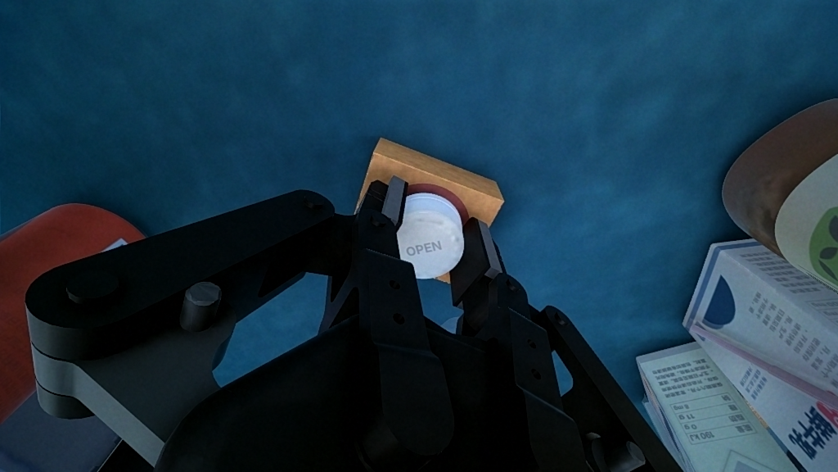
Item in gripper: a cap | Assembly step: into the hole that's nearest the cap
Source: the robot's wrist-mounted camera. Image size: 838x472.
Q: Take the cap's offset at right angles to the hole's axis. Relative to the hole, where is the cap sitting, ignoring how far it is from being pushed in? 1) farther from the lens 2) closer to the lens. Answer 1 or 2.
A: 2
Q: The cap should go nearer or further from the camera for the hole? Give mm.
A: Further, 3 mm.
